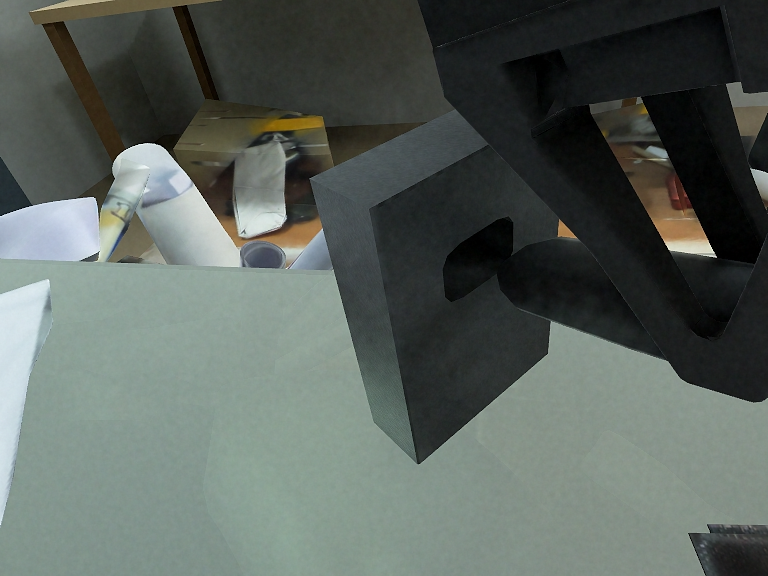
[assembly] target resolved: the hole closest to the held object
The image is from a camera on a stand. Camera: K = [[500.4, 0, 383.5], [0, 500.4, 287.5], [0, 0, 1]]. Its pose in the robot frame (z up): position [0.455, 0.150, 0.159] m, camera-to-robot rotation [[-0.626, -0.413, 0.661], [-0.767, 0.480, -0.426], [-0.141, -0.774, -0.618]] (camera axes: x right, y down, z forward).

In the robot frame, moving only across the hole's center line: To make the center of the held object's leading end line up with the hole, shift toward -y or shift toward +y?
+y

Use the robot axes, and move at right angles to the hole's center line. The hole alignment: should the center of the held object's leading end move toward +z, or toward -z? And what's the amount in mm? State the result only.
3.5 mm +z

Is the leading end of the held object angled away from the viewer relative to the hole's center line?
yes

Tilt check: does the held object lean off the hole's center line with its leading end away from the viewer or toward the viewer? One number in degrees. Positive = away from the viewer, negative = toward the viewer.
9

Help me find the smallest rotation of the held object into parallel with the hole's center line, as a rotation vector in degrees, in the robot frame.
[0, -14, 0]

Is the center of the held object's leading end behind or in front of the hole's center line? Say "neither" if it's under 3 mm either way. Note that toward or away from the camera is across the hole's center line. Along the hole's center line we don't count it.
behind

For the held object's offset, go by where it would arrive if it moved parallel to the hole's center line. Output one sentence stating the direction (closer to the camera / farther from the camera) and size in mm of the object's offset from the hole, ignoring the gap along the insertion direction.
The object is 7.8 mm farther from the camera.

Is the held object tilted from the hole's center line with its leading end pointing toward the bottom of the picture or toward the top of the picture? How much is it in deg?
10° down

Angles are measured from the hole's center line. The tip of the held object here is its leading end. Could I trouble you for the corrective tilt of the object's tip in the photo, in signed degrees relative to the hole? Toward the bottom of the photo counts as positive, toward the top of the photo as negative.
-10°

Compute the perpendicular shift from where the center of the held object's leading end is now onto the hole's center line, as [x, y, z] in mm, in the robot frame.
[0.0, 7.5, 3.5]

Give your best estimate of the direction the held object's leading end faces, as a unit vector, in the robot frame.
[0.97, 0.00, -0.23]

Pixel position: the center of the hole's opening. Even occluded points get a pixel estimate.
(480, 259)

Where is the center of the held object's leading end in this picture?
(518, 267)

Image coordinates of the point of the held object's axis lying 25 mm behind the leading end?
(595, 285)

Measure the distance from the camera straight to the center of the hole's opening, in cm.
15.0 cm

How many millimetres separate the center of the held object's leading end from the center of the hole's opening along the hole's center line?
8.0 mm

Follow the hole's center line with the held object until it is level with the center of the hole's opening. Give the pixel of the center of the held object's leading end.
(497, 257)

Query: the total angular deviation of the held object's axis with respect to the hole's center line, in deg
14
